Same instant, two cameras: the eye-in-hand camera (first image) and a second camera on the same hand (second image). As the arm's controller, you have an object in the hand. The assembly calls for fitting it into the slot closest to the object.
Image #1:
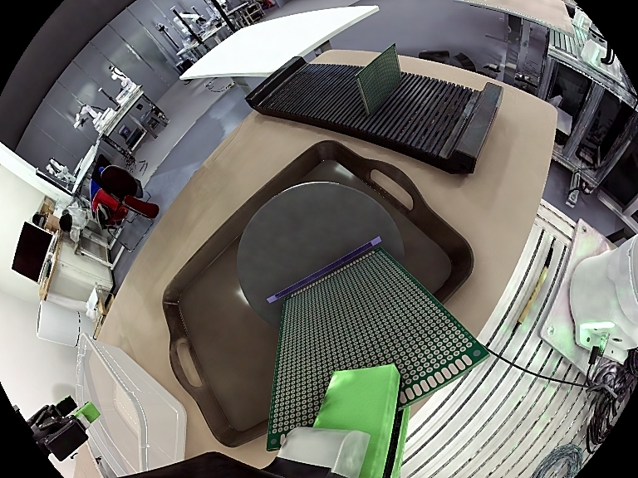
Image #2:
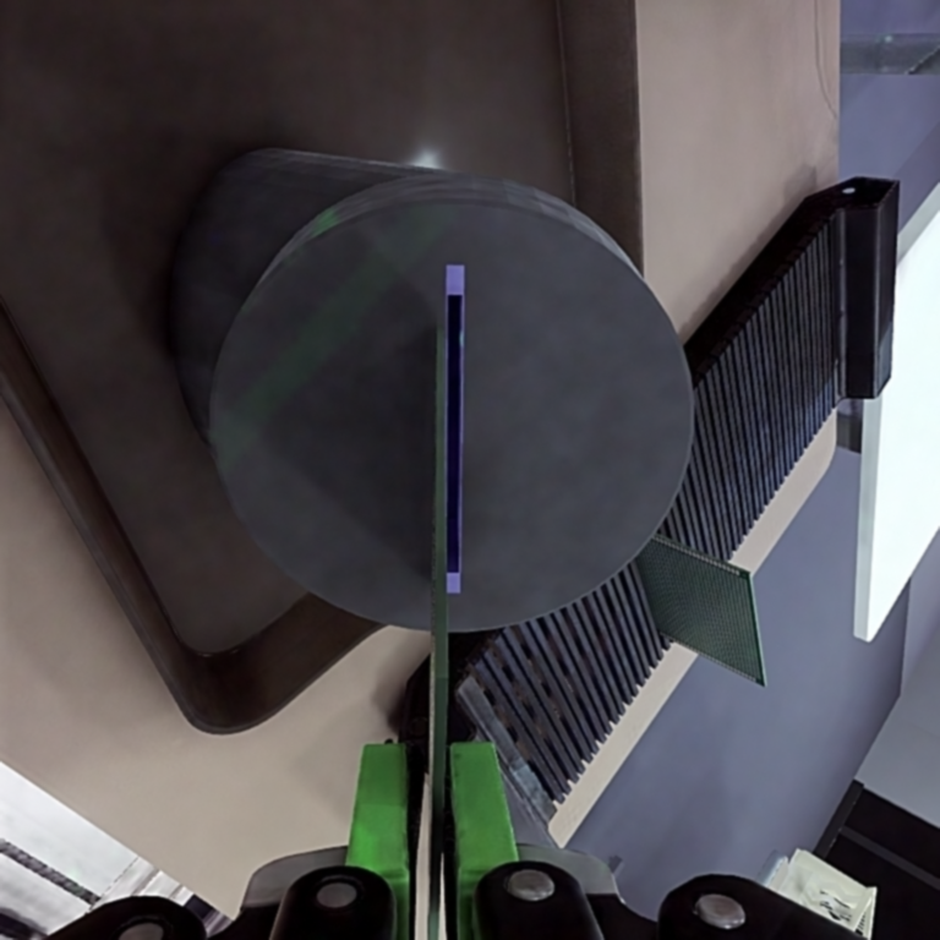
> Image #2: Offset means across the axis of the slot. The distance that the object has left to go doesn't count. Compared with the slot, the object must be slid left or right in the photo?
Right

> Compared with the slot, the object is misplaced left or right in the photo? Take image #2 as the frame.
Left

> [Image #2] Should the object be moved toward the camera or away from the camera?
toward the camera
